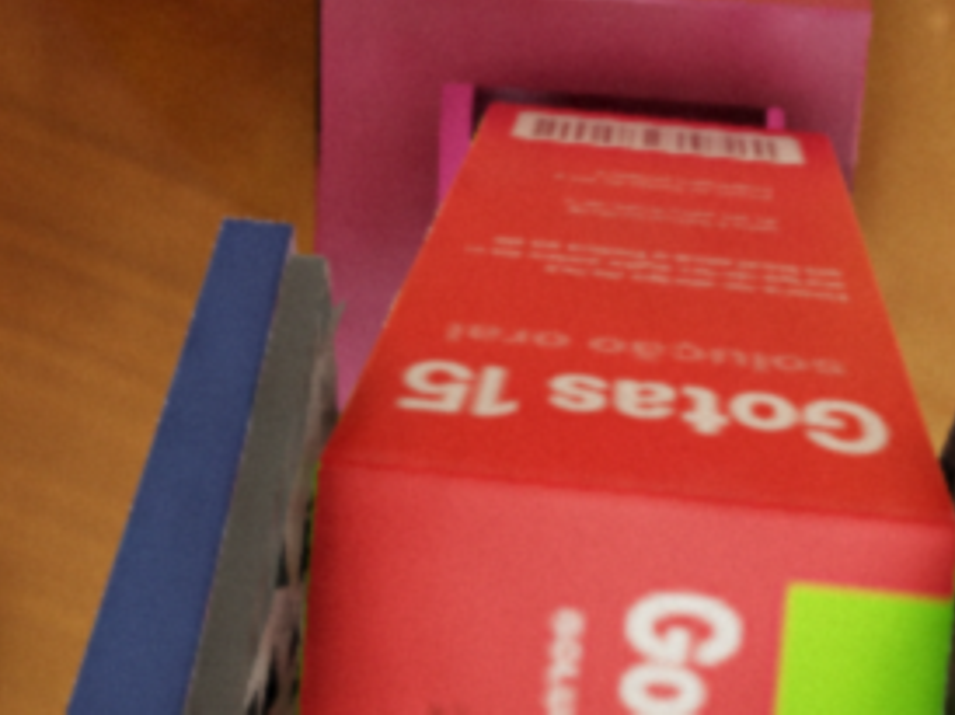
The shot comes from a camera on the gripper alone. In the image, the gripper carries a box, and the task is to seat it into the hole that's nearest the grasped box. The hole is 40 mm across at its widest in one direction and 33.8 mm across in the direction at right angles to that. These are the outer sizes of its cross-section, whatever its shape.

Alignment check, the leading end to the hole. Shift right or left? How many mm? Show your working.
Leading end at (640, 313), hole at (601, 274)
Gap along the axis ≈ 7.4 mm
Pushed straight in, it lands at (644, 274)
Its miss has a component of 41.9 px right
Scale that way ≈ 9.86 px/mm
Offset = 41.9 / 9.86 = 4.2 mm
=> Left, 4.2 mm
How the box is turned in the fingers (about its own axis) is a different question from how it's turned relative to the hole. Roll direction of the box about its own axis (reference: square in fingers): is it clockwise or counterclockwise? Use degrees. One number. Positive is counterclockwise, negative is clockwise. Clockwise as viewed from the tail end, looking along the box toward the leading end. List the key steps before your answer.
Across its leading end, its midline runs from (472, 297) to (809, 330)
Square in the fingers, that would run from (472, 295) to (809, 332)
So it's rolled about 1° counterclockwise
=> 1
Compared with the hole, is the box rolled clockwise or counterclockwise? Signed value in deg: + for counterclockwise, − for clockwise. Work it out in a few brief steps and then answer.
Across its leading end, its midline runs from (472, 297) to (809, 330)
Matched to the hole, that would run from (472, 300) to (810, 327)
So it's rolled about 1° clockwise
=> -1
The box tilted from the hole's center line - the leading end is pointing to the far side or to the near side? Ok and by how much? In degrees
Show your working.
If it were straight, the box would be seen about 32° from end-on
It's seen about 18° from end-on
Its tail end leans 32 - 18 = 14° to the near side, so its leading end points to the far side
=> Far side, 14 deg
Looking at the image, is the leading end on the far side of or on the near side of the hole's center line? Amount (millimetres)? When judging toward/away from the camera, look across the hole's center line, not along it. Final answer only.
Near side, 0.5 mm
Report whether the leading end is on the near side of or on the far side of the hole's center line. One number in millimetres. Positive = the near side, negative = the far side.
0.5
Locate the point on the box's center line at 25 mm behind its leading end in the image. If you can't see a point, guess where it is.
(634, 409)
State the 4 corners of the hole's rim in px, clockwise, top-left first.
(441, 82), (785, 108), (752, 454), (431, 427)
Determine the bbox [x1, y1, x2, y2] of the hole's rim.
[431, 82, 785, 454]
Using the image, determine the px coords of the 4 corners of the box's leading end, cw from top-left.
(489, 100), (830, 133), (789, 524), (455, 490)
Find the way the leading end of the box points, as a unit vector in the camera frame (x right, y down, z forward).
[0.03, -0.09, 1.00]
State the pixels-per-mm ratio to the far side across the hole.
8.6
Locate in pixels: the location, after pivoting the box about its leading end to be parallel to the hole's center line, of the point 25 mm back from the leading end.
(628, 473)
